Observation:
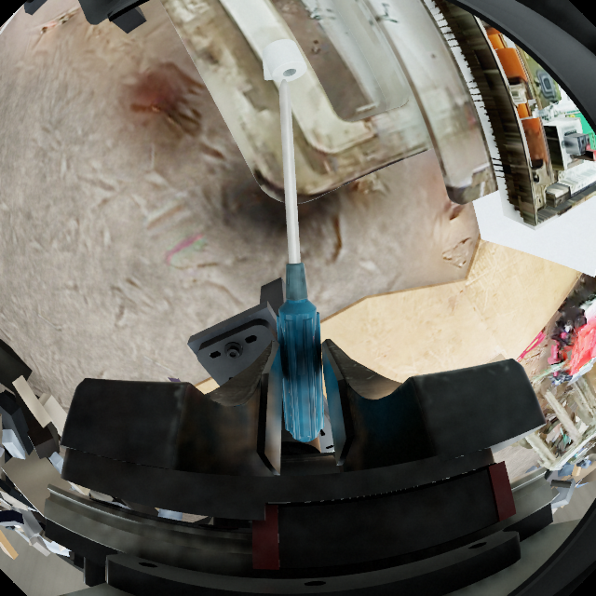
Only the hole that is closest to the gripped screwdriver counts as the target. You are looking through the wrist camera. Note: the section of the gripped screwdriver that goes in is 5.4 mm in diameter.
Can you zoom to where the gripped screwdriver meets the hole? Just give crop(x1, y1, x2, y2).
crop(240, 40, 340, 140)
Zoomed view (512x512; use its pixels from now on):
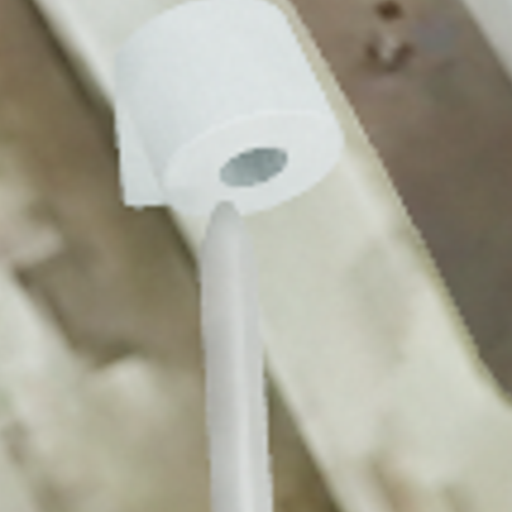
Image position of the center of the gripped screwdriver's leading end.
(224, 201)
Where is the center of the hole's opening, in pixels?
(253, 167)
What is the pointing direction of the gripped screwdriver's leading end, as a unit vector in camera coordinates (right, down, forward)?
[-0.05, -0.97, -0.25]
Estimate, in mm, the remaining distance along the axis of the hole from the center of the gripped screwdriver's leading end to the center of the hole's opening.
3.2 mm
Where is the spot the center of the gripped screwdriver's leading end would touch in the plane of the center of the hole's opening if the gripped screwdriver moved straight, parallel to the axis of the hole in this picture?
(214, 178)
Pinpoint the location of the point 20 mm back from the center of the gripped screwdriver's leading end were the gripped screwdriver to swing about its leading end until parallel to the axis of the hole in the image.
(290, 361)
